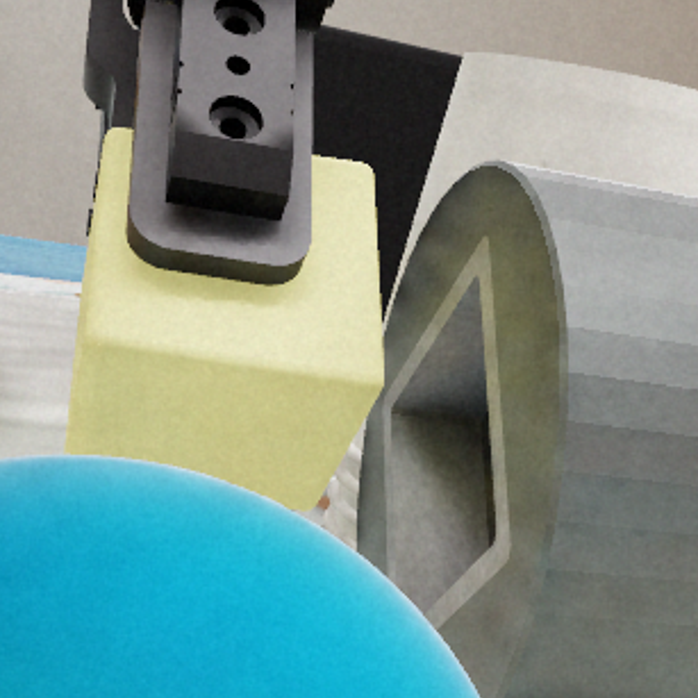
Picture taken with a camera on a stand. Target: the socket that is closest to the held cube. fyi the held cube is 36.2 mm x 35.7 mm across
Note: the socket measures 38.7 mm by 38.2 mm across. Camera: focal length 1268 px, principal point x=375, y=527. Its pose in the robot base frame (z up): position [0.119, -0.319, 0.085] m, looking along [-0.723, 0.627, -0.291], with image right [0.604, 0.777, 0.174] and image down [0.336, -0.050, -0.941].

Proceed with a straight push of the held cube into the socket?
Not yet. Roll the held cube 2 degrees clockwise, as seen from its back end. Move the held cube 14.9 mm down in the image and 8.2 mm towards the camera. Then slide it straight in.
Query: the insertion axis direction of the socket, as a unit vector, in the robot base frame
[0.41, 0.91, 0.00]
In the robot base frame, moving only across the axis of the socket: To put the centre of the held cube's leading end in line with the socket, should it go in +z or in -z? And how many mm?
12.9 mm -z
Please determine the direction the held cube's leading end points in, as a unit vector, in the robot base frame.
[0.41, 0.91, 0.00]
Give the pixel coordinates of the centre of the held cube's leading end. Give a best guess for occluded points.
x=344, y=345
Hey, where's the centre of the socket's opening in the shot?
x=436, y=465
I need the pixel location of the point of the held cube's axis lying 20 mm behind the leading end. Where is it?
x=202, y=326
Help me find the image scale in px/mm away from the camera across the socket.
2.3
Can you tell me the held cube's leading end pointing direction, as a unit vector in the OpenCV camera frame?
[0.96, 0.09, 0.28]
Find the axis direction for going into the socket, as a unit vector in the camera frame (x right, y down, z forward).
[0.96, 0.09, 0.27]
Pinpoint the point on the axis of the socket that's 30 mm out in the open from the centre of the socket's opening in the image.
x=220, y=441
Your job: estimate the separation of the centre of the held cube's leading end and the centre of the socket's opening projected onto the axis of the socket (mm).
13.0
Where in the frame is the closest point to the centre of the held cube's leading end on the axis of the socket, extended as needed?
x=345, y=455
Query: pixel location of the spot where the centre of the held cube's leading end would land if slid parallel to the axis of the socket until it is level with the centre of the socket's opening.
x=432, y=357
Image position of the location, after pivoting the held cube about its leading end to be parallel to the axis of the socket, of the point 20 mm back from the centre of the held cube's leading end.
x=202, y=326
